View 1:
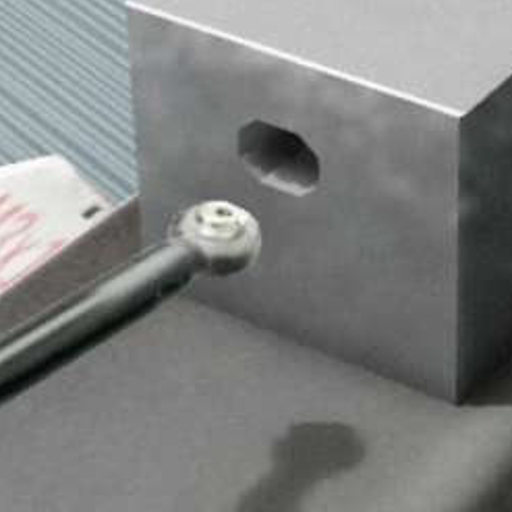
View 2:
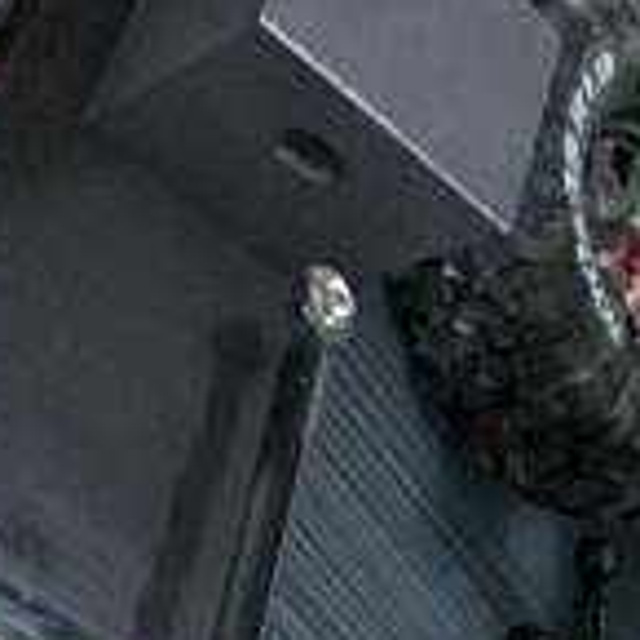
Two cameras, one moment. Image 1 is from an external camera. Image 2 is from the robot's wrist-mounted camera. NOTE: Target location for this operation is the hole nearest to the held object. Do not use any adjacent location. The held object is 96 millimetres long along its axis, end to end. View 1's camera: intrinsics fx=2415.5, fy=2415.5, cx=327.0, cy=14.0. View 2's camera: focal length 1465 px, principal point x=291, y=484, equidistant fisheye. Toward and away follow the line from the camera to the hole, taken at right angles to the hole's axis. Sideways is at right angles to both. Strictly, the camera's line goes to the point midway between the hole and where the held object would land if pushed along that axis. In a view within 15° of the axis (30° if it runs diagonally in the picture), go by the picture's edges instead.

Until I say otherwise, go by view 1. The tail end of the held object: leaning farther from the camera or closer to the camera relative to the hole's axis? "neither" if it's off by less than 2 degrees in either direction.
Closer
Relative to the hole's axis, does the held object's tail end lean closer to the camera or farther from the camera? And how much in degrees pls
Closer, 6 degrees
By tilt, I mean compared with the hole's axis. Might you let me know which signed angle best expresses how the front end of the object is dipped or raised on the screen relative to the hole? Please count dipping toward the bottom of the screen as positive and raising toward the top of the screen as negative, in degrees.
+5°
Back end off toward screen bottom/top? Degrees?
Toward screen top, 5°
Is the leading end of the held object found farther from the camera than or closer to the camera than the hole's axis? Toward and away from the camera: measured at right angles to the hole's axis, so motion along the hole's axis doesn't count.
Closer
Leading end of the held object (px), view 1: x=241, y=223
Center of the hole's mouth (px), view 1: x=278, y=158
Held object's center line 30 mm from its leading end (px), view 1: x=62, y=334
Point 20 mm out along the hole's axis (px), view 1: x=171, y=243
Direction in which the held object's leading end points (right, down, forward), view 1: [0.55, -0.30, 0.78]
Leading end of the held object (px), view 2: x=324, y=276
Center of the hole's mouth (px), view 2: x=310, y=156
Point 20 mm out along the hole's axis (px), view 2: x=265, y=281
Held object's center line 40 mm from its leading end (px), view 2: x=259, y=556
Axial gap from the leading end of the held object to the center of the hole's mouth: 15.8 mm
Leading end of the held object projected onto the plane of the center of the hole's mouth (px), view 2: x=357, y=178
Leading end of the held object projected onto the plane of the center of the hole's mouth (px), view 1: x=323, y=155
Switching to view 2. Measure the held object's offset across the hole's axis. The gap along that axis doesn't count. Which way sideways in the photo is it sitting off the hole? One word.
right
